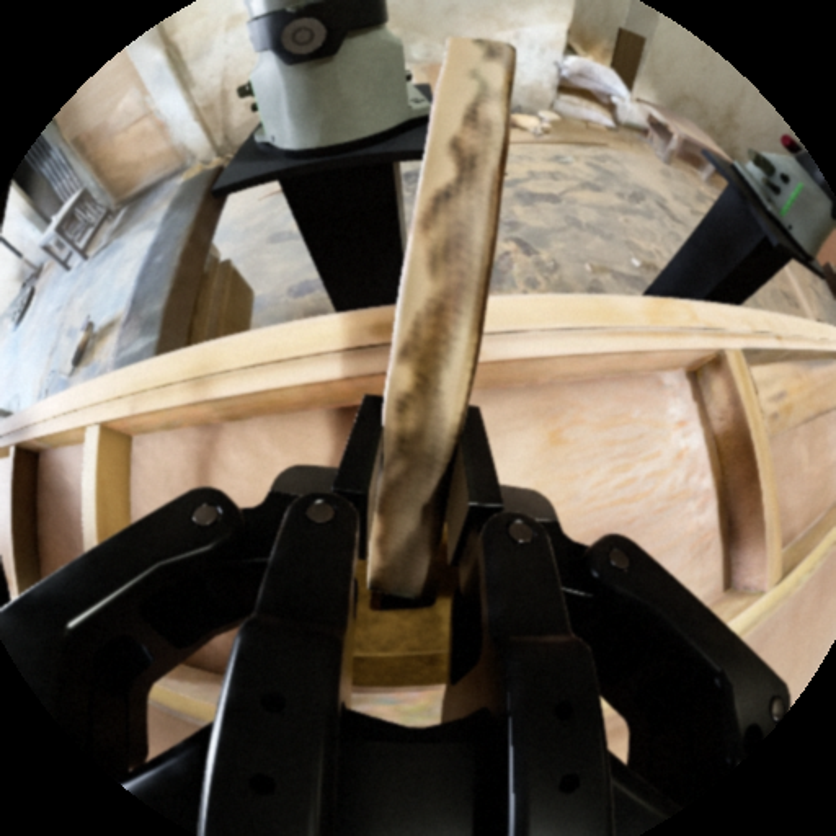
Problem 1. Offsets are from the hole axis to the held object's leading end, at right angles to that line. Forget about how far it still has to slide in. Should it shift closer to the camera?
Yes

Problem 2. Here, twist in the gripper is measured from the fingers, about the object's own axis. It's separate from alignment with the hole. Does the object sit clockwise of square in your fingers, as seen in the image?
Yes

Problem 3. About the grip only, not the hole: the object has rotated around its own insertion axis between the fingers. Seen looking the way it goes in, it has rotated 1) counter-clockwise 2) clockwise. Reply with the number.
2

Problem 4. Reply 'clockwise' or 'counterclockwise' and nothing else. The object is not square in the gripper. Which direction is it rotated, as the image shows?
clockwise

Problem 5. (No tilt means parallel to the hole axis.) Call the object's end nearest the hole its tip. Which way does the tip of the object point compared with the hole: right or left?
Left

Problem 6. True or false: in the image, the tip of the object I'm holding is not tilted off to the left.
False

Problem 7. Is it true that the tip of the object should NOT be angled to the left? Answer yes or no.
yes

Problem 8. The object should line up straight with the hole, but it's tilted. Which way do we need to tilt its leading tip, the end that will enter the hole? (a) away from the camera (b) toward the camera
b

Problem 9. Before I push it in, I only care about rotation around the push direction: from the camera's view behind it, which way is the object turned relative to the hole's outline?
Clockwise

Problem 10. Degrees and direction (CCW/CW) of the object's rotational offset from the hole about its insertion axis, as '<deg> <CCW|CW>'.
6 CW
